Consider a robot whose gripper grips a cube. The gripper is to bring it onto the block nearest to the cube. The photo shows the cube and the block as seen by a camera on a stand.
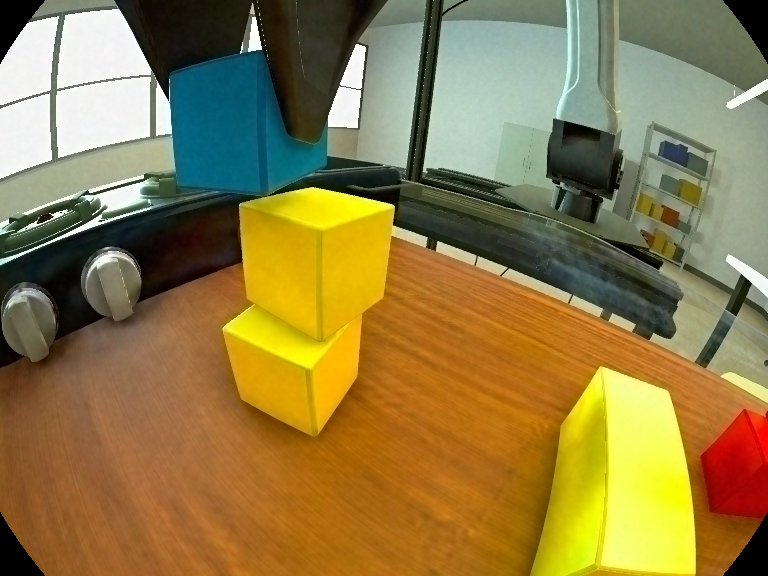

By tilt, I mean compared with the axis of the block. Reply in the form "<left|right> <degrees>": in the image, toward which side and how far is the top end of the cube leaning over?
left 3

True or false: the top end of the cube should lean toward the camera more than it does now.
False

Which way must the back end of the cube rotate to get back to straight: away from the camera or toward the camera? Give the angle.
Away from the camera, 5°

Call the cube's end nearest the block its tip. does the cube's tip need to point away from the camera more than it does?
no

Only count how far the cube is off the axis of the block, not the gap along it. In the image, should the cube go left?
No
